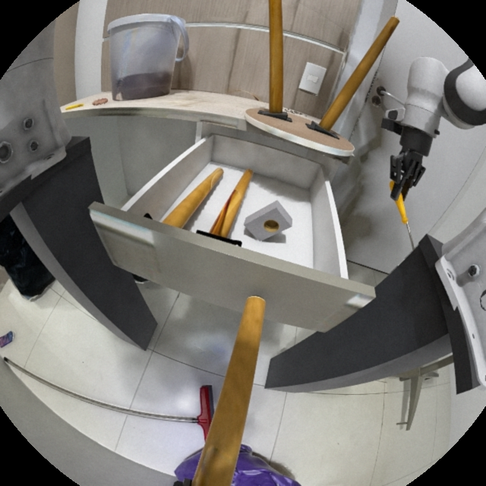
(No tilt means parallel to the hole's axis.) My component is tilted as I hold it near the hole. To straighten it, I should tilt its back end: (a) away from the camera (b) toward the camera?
a
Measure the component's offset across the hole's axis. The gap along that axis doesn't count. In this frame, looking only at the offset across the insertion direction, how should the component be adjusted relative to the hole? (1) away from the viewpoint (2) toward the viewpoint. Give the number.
1
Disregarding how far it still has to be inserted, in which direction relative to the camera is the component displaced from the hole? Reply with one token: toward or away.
toward
